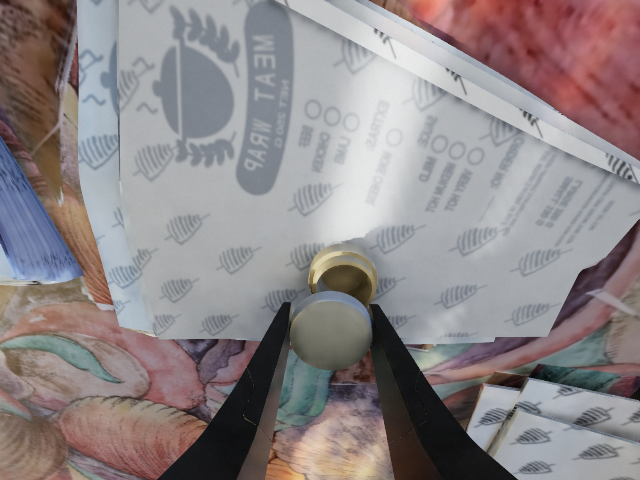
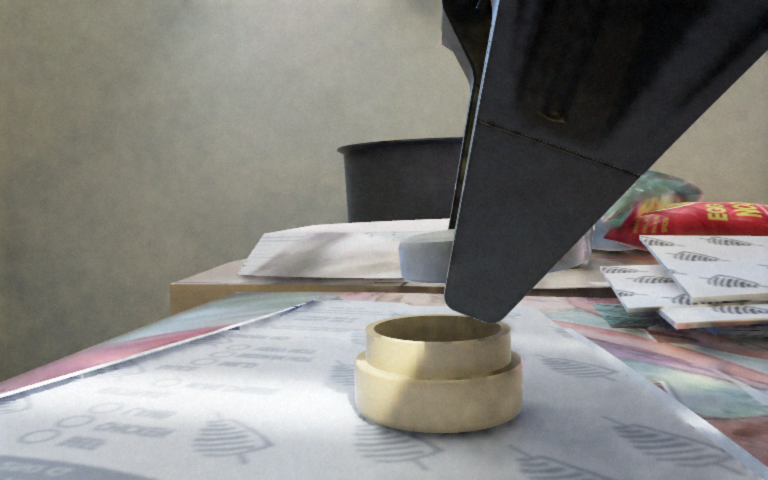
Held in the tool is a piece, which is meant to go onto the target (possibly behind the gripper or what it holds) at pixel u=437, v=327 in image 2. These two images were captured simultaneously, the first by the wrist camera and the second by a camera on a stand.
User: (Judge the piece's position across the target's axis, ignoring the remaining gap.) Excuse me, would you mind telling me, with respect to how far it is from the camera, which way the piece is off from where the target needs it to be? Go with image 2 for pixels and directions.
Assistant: Too near the camera
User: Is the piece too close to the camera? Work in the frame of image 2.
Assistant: Yes.
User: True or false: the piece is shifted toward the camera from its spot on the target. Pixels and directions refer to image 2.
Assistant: True
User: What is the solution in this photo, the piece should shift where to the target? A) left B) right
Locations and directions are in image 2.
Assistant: A
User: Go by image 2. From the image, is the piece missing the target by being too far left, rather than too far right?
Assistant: No
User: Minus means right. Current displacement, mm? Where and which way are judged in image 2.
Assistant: -12.2 mm
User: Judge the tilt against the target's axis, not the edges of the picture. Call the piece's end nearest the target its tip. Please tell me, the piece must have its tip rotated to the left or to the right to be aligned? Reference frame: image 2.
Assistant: To the left.
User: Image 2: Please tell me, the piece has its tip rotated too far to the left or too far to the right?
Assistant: Too far to the right.
